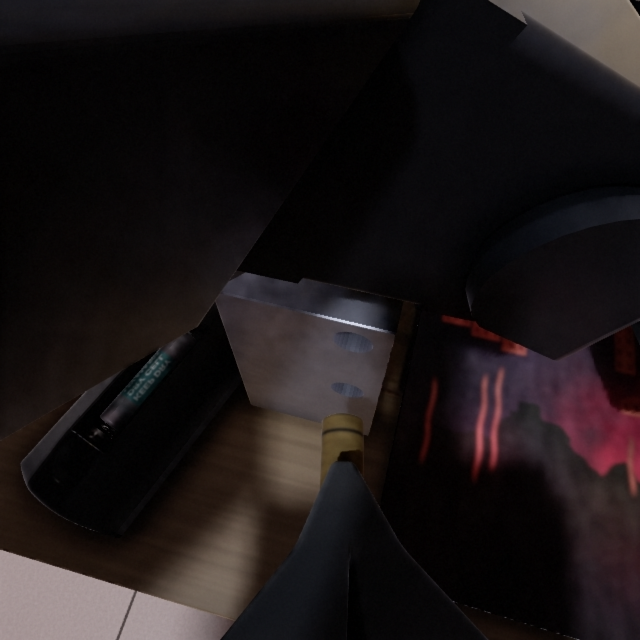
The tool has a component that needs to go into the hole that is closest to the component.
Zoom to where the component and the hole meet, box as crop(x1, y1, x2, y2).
crop(250, 320, 430, 500)
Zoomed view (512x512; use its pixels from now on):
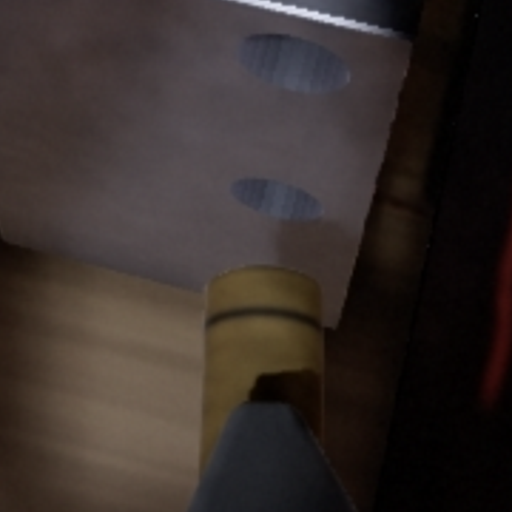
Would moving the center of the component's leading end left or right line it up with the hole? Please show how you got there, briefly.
Leading end at (263, 273), hole at (292, 64)
Gap along the axis ≈ 20.0 mm
Pushed straight in, it lands at (315, 75)
Its miss has a component of 25.0 px right
Scale that way ≈ 10.71 px/mm
Offset = 25.0 / 10.71 = 2.3 mm
Final answer: Left
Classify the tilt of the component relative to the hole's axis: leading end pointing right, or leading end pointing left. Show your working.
Leading end at (263, 273)
10 mm back along its center line: (262, 386)
If it were straight, that would be at (234, 384)
The difference has a component of 27.0 px right
At about 11.96 px/mm, that's 27.0 / 11.96 = 2.3 mm
Its tail end leans asin(2.3 / 10) = 13° that way, so its leading end points left
Final answer: Left
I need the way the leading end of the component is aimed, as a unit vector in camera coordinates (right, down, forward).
[0.03, -0.84, 0.54]
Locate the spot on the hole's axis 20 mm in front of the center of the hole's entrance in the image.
(238, 262)
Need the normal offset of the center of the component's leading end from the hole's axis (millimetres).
2.6 mm
